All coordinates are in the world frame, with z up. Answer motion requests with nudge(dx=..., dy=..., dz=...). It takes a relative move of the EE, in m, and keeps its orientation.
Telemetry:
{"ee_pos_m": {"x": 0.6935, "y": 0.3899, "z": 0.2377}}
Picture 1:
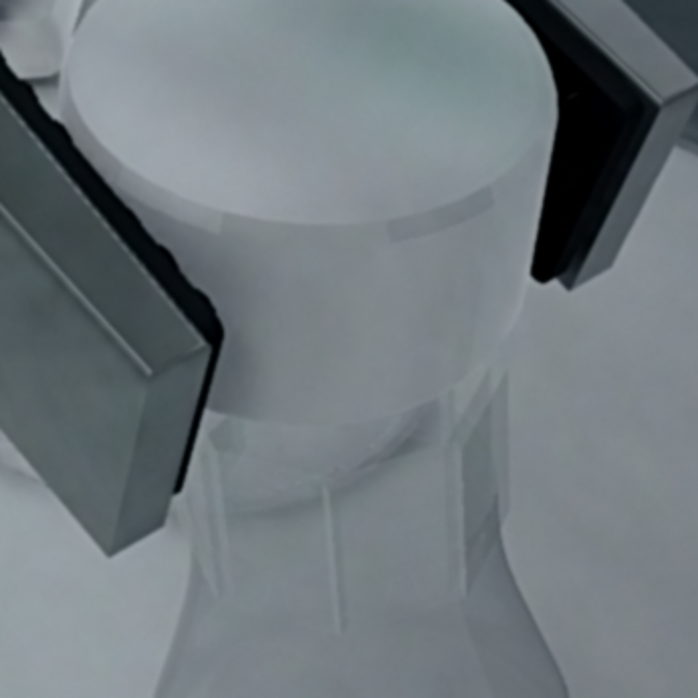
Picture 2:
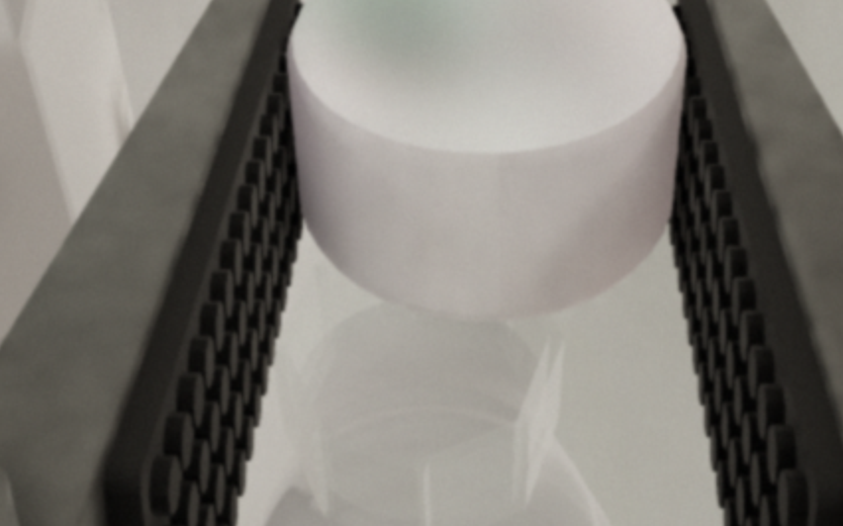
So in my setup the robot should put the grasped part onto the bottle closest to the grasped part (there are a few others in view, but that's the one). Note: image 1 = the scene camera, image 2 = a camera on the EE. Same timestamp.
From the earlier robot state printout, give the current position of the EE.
{"x": 0.6935, "y": 0.3899, "z": 0.2377}
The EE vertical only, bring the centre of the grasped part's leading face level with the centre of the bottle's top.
nudge(dx=0.0000, dy=0.0000, dz=-0.0159)
